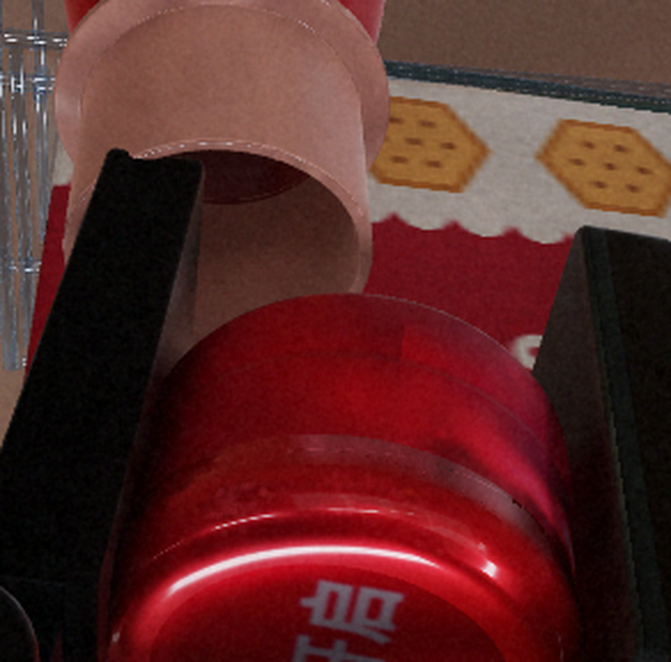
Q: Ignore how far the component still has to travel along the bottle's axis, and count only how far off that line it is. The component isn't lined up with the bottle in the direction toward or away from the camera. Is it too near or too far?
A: Too far
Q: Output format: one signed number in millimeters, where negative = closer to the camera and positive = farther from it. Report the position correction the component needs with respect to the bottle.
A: -1
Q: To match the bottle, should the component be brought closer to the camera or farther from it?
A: Closer
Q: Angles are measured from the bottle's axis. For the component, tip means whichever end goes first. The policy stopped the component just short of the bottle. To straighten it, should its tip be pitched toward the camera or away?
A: Its tip should be pitched toward the camera.
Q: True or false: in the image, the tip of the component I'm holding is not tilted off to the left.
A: True
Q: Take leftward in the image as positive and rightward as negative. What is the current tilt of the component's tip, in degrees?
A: -8°
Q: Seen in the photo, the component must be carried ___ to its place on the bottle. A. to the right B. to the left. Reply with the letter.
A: B
